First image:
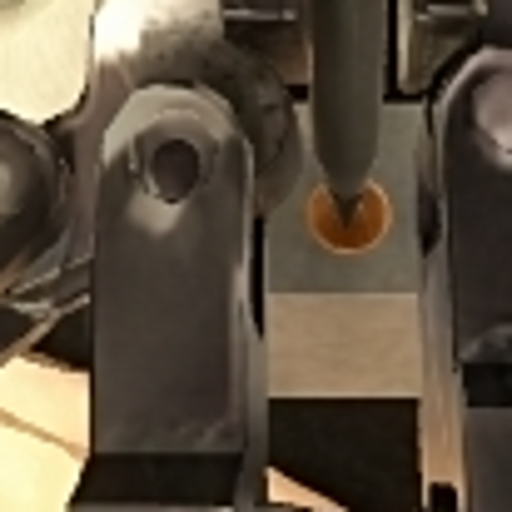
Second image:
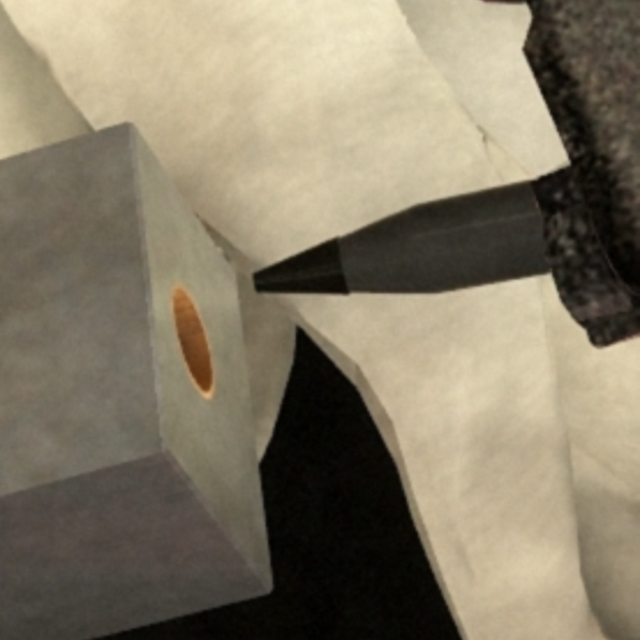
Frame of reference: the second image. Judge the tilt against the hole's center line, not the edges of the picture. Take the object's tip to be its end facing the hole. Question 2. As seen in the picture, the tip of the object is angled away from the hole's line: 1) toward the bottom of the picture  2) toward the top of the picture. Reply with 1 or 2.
2
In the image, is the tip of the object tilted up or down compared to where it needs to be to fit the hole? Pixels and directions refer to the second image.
up
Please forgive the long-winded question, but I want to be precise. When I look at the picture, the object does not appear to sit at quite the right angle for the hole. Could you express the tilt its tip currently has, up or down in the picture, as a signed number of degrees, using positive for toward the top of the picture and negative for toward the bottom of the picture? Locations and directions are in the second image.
+4.6°
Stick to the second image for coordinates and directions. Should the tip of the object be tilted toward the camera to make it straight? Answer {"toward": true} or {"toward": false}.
{"toward": false}
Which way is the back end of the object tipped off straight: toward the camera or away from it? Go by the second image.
The back end is tipped away from the camera.
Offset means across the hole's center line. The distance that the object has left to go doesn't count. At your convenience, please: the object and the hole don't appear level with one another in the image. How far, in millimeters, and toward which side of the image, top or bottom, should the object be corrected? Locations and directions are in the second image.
Toward the bottom, 4 mm
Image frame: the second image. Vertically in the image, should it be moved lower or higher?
Lower
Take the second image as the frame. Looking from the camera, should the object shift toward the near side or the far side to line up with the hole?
Far side
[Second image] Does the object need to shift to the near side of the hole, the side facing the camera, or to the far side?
far
